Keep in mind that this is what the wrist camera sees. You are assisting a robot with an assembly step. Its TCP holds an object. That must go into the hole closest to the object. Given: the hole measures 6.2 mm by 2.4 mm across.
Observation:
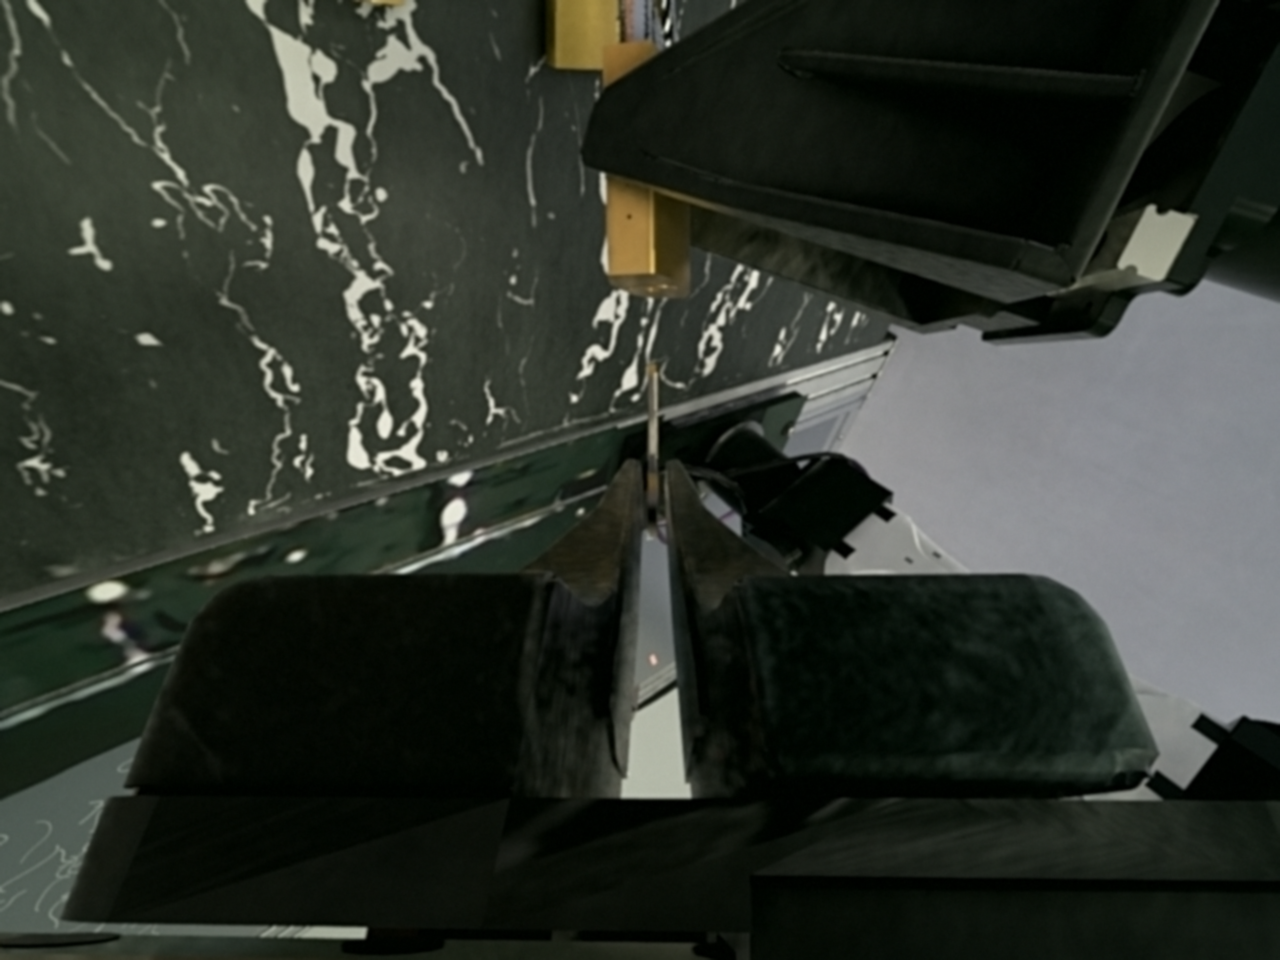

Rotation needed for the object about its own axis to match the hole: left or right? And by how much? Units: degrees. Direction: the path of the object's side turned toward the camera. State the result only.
8.0 degrees left

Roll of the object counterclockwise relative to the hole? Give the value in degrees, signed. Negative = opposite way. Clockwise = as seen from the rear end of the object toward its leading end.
-8.0

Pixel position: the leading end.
[651, 364]

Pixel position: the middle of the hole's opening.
[652, 289]

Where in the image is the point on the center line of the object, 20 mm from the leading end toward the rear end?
[652, 449]

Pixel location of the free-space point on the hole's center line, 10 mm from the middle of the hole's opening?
[653, 334]

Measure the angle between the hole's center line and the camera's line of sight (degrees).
84.1

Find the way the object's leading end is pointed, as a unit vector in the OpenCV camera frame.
[-0.01, -0.98, -0.21]

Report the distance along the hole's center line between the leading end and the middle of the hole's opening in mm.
16.7 mm

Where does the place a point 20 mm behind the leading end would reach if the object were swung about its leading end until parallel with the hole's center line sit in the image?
[652, 449]

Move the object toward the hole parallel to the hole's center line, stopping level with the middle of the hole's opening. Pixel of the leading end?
[651, 289]
